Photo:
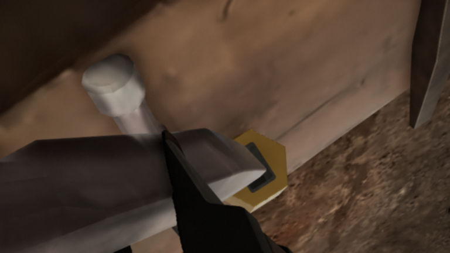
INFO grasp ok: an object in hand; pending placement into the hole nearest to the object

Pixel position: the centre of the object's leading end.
(251, 161)

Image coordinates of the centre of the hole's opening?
(252, 167)

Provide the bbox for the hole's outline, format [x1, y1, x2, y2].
[231, 144, 273, 190]

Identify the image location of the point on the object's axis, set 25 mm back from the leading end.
(240, 163)

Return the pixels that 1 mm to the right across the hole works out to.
2.3

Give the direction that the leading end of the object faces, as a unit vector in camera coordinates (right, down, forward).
[0.22, 0.02, 0.98]

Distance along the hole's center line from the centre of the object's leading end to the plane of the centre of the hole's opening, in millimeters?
Unclear from nearly end-on: roughly 0 to 10 mm. A look from the side would settle it.

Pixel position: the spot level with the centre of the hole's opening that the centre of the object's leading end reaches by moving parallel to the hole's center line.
(250, 163)

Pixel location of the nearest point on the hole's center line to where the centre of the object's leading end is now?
(253, 165)

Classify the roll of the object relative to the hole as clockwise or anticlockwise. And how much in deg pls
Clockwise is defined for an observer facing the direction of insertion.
11 degrees anticlockwise

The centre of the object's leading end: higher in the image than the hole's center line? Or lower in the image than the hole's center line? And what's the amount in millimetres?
1.8 mm higher

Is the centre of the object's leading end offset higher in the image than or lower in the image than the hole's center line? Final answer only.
higher

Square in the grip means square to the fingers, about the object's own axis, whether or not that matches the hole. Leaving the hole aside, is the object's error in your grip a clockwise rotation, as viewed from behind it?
No

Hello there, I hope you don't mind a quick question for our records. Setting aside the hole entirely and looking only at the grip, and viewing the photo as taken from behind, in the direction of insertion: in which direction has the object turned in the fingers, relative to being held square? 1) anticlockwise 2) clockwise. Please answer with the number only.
1

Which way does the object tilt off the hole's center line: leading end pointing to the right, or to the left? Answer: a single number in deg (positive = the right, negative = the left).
13

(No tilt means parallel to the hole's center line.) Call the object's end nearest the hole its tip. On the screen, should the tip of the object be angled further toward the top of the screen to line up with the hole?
No

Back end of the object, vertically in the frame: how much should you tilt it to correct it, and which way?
12°, up
